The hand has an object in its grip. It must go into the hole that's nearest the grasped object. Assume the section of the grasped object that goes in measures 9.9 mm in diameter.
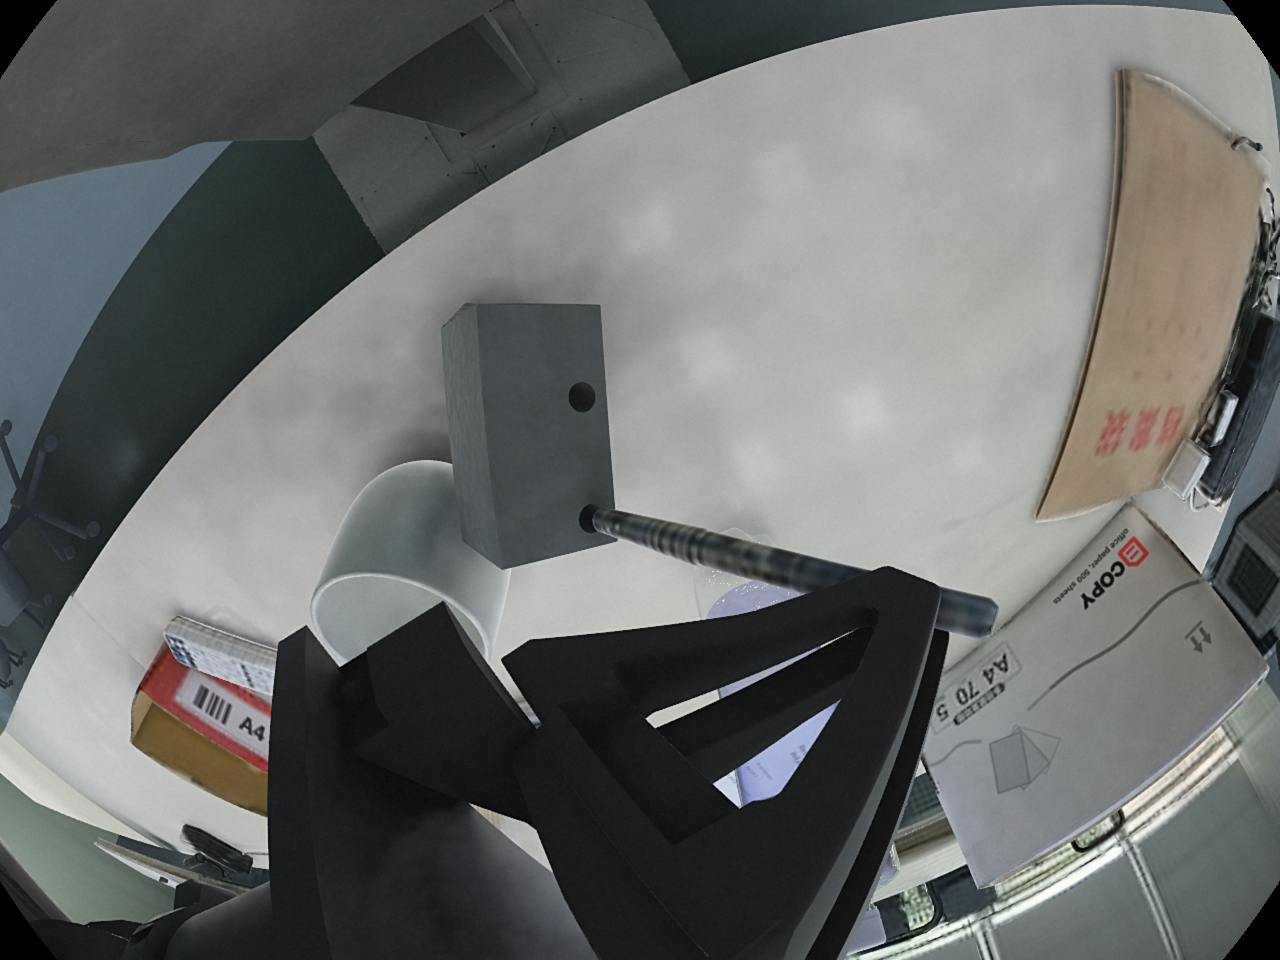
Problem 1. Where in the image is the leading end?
x=600, y=519

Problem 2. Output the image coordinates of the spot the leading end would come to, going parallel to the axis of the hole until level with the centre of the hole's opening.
x=592, y=516

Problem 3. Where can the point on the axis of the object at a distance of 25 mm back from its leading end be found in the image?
x=648, y=532

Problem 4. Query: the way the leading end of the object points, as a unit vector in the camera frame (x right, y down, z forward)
[-0.65, -0.11, 0.75]

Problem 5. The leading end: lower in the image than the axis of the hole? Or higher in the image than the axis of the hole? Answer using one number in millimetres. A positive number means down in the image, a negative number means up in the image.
-0.6

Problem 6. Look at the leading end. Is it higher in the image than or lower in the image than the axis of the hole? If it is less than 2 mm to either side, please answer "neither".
neither

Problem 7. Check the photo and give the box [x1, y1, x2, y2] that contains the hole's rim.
[578, 503, 604, 533]

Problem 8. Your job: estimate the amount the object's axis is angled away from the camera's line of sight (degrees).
38

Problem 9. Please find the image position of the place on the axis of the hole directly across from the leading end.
x=599, y=520

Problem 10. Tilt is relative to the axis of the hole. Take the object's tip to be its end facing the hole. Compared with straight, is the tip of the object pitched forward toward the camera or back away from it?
The tip is pitched forward toward the camera.

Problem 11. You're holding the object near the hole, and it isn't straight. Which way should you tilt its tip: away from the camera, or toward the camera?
away

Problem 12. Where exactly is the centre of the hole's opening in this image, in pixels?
x=592, y=518

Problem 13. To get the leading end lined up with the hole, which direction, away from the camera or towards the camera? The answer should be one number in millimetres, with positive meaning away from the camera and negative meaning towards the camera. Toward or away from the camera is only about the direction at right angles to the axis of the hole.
0.0

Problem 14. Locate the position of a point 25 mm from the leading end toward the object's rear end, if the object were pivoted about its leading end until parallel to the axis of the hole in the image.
x=642, y=532

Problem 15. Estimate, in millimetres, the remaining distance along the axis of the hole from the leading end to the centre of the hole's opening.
5.2 mm

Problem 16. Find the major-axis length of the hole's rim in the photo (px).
30

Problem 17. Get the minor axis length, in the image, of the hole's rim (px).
25
